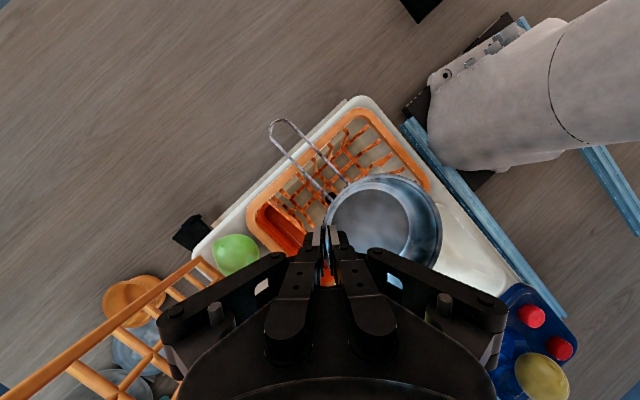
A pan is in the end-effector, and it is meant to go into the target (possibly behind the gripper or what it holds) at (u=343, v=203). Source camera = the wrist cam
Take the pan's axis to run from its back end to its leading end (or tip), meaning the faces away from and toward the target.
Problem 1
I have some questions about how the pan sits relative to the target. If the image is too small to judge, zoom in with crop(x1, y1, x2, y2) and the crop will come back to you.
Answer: crop(160, 10, 550, 400)
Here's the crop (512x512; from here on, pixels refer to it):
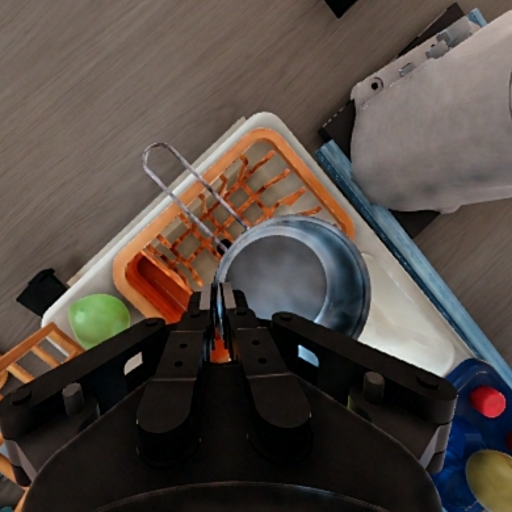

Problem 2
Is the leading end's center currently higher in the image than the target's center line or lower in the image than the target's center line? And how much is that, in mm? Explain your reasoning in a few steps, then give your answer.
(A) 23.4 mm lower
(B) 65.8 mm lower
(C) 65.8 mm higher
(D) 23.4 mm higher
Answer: Leading end at (276, 288), target at (240, 254)
Gap along the axis ≈ 9.3 mm
Pushed straight in, it lands at (272, 285)
Its miss has a component of 31.6 px down in the image
Scale that way ≈ 1.35 px/mm
Offset = 31.6 / 1.35 = 23.4 mm
Answer: A

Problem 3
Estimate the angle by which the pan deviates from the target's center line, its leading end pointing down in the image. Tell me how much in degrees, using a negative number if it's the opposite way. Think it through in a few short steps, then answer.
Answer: Leading end at (276, 288)
20 mm back along its center line: (287, 294)
If it were straight, that would be at (287, 295)
The difference has a component of 1.4 px up in the image
At about 1.56 px/mm, that's 1.4 / 1.56 = 0.9 mm
Its back end leans asin(0.9 / 20) = 3° that way, so its leading end points down in the image
Answer: 3
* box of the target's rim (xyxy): [116, 130, 355, 369]
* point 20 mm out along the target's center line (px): (246, 257)
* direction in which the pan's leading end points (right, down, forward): [-0.10, -0.05, 0.99]
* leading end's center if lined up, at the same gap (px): (243, 255)
